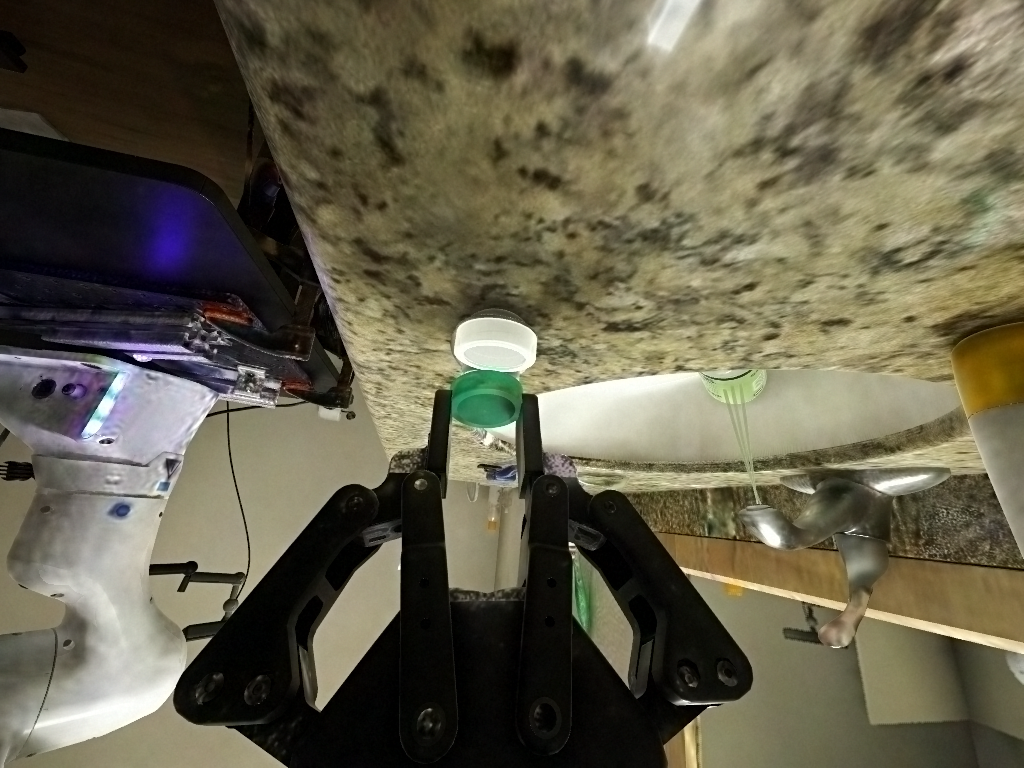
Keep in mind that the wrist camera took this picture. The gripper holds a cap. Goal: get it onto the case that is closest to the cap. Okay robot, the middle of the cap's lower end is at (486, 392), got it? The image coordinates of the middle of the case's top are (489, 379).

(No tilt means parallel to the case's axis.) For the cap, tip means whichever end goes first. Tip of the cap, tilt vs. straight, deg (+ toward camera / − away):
-18°

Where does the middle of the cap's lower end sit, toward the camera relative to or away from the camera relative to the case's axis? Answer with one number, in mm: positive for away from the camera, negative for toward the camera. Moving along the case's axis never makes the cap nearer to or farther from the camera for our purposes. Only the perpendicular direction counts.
-12.4

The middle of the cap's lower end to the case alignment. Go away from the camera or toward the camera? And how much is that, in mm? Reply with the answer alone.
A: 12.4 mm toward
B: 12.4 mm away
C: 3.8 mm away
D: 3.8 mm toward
B
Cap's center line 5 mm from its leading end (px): (486, 402)
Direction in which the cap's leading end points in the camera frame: [-0.02, -0.81, 0.59]
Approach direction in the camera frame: [0.08, -0.95, 0.31]
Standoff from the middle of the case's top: 9.9 mm
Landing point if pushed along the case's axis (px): (489, 370)
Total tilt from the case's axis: 19°
